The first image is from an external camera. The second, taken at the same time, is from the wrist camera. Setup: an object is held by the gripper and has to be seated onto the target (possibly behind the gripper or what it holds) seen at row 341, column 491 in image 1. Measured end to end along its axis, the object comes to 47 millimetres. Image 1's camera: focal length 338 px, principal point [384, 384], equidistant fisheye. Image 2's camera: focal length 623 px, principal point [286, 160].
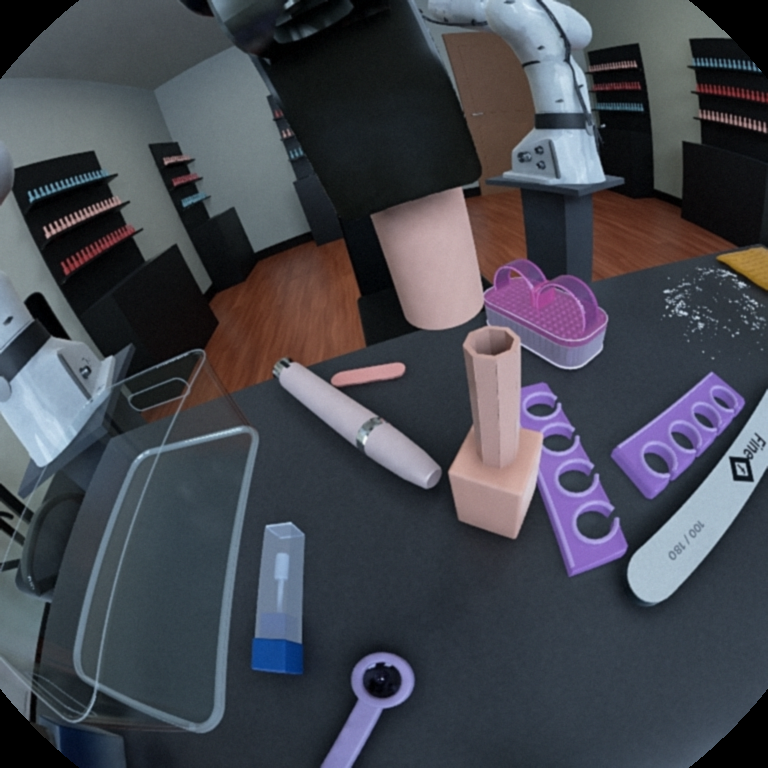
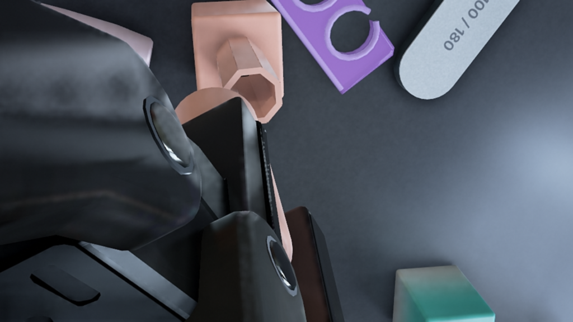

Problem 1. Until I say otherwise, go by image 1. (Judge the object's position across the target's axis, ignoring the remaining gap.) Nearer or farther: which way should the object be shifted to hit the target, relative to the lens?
Nearer
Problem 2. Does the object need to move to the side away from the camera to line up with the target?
No
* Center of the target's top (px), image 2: [253, 96]
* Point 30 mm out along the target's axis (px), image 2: [268, 138]
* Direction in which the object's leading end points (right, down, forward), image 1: [0.30, 0.65, 0.69]
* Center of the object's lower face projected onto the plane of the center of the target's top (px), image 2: [212, 113]
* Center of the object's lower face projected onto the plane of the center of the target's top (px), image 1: [451, 344]
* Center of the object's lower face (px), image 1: [443, 303]
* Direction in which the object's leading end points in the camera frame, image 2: [-0.16, -0.43, 0.89]
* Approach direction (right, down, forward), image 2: [-0.14, -0.34, 0.93]
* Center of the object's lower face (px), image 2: [214, 128]
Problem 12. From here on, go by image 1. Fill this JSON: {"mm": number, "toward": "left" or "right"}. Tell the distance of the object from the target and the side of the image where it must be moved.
{"mm": 9.6, "toward": "right"}
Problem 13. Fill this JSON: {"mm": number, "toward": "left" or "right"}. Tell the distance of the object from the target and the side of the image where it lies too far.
{"mm": 9.6, "toward": "left"}
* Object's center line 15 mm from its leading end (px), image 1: [427, 242]
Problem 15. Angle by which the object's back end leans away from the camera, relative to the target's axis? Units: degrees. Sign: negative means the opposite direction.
-6
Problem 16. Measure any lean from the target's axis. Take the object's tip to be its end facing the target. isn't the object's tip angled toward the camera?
no
